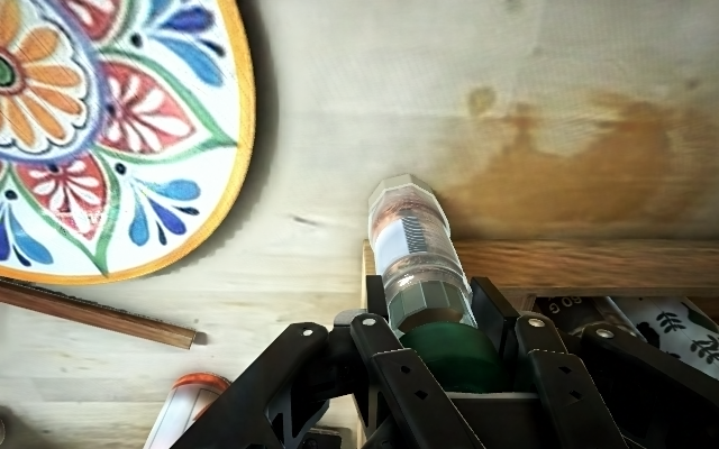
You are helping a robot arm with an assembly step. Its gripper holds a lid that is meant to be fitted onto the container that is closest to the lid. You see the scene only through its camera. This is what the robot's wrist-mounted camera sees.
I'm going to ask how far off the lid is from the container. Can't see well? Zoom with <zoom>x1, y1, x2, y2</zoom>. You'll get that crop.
<zoom>350, 240, 530, 420</zoom>
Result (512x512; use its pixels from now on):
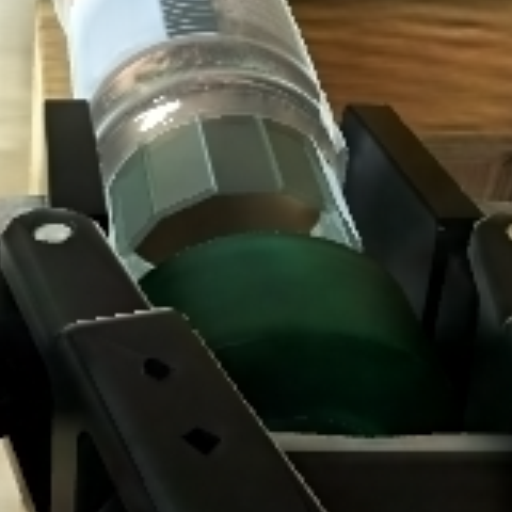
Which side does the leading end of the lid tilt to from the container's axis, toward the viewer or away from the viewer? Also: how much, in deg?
Away, 5°
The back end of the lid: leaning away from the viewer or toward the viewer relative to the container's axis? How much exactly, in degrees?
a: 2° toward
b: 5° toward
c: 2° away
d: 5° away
b
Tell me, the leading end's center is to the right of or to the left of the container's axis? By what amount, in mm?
Left, 0.1 mm
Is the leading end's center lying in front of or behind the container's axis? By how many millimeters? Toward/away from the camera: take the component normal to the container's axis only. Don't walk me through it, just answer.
In front, 2.7 mm
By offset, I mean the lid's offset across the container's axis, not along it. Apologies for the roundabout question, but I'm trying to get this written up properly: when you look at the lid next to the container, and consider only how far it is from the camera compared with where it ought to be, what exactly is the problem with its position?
It's too close to the camera
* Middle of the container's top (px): (237, 275)
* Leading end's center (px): (256, 352)
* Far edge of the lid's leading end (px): (283, 457)
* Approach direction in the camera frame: [-0.03, -0.52, 0.86]
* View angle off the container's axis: 49°
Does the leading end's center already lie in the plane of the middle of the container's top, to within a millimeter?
No
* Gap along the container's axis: 14.9 mm
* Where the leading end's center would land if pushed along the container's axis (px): (234, 262)
